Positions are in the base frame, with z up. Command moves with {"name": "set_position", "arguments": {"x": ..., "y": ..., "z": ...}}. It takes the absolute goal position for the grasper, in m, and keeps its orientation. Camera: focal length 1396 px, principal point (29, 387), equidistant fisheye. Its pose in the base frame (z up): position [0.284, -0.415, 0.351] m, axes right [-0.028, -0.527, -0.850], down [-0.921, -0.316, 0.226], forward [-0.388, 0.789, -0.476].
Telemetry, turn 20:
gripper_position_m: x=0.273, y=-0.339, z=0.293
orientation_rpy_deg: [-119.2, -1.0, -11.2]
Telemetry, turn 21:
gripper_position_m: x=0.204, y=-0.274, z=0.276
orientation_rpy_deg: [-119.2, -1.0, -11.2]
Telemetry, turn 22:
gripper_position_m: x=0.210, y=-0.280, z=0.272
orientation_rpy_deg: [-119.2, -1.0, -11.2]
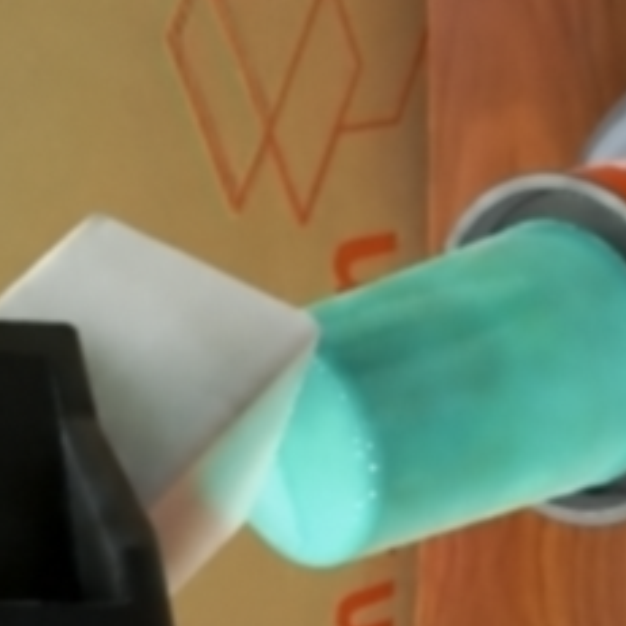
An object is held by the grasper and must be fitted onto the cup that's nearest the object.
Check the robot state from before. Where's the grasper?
x=0.210, y=-0.280, z=0.272

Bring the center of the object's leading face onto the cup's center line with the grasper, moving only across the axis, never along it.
{"name": "set_position", "arguments": {"x": 0.192, "y": -0.280, "z": 0.272}}

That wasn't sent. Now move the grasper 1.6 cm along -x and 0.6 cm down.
{"name": "set_position", "arguments": {"x": 0.194, "y": -0.280, "z": 0.266}}
